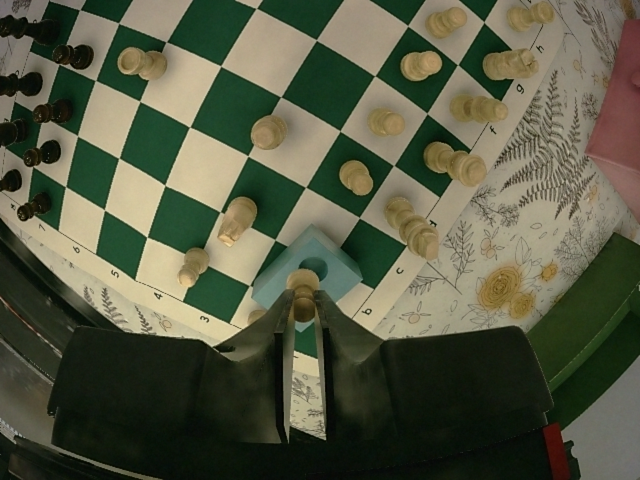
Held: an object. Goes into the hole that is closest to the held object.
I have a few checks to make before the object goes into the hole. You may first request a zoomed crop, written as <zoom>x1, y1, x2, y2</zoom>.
<zoom>260, 240, 360, 340</zoom>
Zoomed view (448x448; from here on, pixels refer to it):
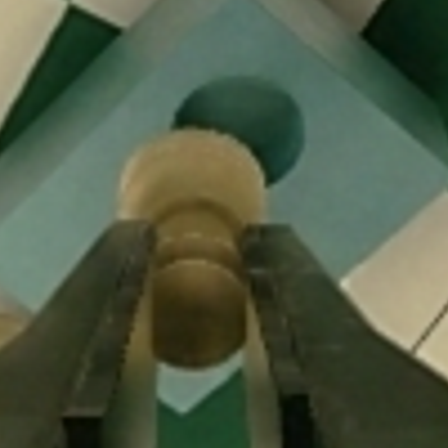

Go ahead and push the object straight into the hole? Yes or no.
No. Shift the object 5.9 mm to the right and 3.5 mm further from the camera. Then push it straight in.

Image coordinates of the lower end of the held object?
(192, 191)

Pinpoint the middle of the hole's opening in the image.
(237, 136)

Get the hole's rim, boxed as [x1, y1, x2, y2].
[169, 75, 306, 194]

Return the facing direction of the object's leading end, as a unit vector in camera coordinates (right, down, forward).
[-0.06, -0.40, 0.92]

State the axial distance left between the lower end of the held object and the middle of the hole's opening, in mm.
17.7

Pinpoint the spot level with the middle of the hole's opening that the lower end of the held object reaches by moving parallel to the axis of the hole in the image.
(188, 115)
